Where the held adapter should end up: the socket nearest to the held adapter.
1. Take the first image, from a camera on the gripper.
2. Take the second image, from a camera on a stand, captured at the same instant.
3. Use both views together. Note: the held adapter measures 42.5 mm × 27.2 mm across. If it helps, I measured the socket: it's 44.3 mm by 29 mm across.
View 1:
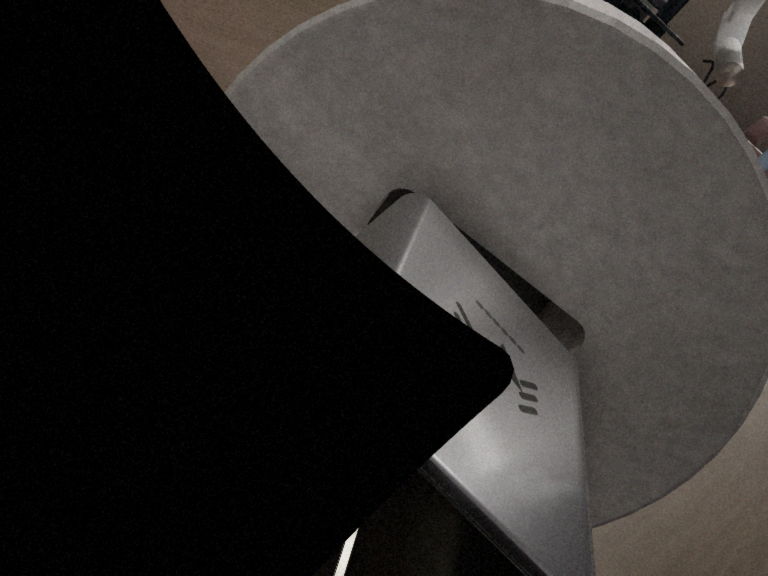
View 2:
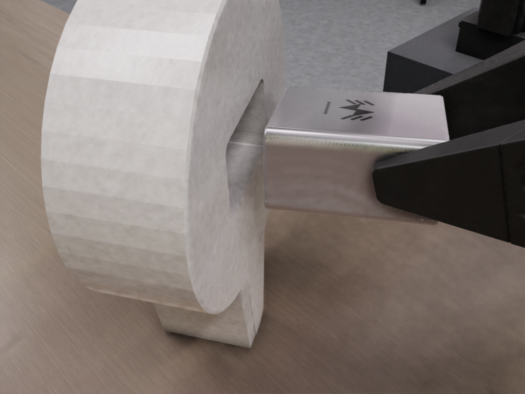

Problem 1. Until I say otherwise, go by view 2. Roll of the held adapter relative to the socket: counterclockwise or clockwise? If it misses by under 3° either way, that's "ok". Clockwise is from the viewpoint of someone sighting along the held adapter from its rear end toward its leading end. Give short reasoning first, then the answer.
Across its leading end, its midline runs from [275, 181] to [276, 104]
Matched to the socket, that would run from [277, 176] to [274, 108]
So it's rolled about 11° clockwise
Answer: clockwise

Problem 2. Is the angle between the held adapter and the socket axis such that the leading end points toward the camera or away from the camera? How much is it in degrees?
toward, 2°

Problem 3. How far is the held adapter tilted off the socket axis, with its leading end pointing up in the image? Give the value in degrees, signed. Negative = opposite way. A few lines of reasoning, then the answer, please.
Leading end at [276, 144]
30 mm back along its center line: [369, 151]
If it were straight, that would be at [368, 155]
The difference has a component of 4.5 px up in the image
At about 3.19 px/mm, that's 4.5 / 3.19 = 1.4 mm
Its rear end leans asin(1.4 / 30) = 3° that way, so its leading end points down in the image
Answer: -3

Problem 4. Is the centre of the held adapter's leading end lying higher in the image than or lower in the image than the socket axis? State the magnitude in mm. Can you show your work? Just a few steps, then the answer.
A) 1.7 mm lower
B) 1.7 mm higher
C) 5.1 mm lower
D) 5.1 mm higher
Leading end at [276, 144], socket at [247, 145]
Gap along the axis ≈ 10.0 mm
Pushed straight in, it lands at [246, 140]
Its miss has a component of 5.2 px up in the image
Scale that way ≈ 3.04 px/mm
Offset = 5.2 / 3.04 = 1.7 mm
Answer: B

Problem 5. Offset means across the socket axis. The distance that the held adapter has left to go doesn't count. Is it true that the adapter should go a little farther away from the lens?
Yes

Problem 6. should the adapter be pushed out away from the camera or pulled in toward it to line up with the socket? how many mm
pushed out away from the camera, 2.7 mm
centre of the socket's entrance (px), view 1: [447, 312]
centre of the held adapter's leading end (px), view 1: [442, 322]
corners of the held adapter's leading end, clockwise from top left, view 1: [303, 279], [417, 181], [586, 367], [463, 441]
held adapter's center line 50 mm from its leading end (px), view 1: [384, 548]
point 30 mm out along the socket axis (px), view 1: [412, 403]
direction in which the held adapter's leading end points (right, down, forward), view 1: [0.20, -0.44, 0.88]
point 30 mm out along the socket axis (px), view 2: [337, 157]
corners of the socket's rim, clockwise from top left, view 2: [263, 74], [265, 143], [231, 221], [224, 148]
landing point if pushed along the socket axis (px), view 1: [452, 297]
